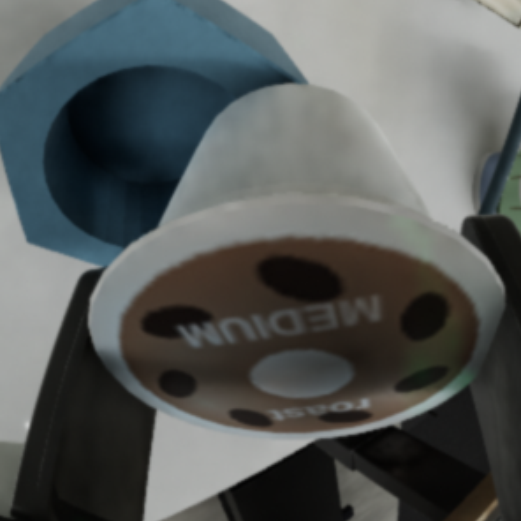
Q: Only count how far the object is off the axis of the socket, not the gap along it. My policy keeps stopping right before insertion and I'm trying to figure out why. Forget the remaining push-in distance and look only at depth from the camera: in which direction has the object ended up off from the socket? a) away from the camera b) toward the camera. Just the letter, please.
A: a
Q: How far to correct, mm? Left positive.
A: 27.7 mm
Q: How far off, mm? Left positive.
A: -27.7 mm
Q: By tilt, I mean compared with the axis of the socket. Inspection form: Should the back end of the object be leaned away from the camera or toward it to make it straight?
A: The back end should be leaned 4° away from the camera.
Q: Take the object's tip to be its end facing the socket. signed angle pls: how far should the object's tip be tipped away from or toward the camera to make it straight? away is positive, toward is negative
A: -4°
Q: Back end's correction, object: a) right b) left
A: a
